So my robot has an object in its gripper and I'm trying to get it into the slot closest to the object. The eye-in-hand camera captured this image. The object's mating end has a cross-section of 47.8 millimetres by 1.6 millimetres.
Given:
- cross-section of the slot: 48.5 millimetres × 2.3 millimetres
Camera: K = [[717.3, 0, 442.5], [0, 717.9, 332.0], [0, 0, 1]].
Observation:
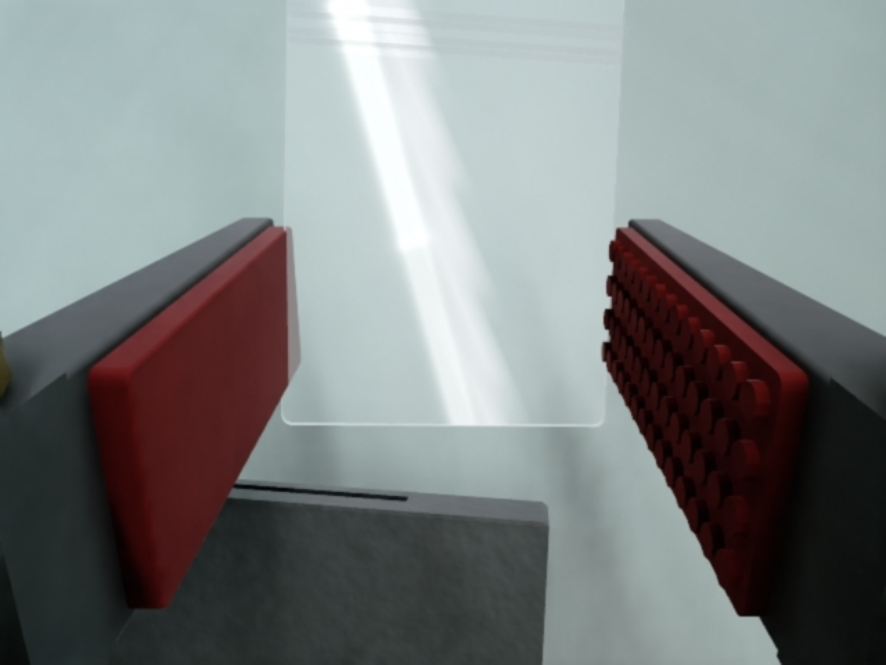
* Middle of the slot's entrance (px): (252, 487)
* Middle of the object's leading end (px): (447, 424)
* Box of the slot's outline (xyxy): [99, 474, 408, 501]
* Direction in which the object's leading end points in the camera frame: [-0.03, 1.00, 0.08]
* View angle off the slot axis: 74°
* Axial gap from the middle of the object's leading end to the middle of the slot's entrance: 11.6 mm
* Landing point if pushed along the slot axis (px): (443, 502)
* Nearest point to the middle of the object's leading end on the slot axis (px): (253, 412)
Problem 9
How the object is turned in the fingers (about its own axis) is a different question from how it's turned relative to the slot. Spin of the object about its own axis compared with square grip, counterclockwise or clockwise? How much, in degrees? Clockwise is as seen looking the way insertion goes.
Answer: Counterclockwise, 8°
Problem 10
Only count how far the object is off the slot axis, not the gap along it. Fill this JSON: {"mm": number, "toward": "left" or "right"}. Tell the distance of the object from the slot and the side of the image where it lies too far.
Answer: {"mm": 28.8, "toward": "right"}
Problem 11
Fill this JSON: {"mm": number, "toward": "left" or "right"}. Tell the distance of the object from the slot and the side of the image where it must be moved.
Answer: {"mm": 28.8, "toward": "left"}
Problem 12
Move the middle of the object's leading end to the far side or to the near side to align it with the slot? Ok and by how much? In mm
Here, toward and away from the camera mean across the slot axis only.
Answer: Far side, 7.5 mm
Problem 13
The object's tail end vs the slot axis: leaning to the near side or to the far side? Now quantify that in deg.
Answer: 0°
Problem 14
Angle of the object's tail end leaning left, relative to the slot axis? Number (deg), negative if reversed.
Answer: 1
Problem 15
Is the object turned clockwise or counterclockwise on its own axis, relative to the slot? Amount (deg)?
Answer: Counterclockwise, 14°
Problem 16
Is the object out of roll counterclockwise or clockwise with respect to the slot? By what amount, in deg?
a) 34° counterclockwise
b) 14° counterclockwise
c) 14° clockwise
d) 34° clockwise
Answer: b
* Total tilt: 1°
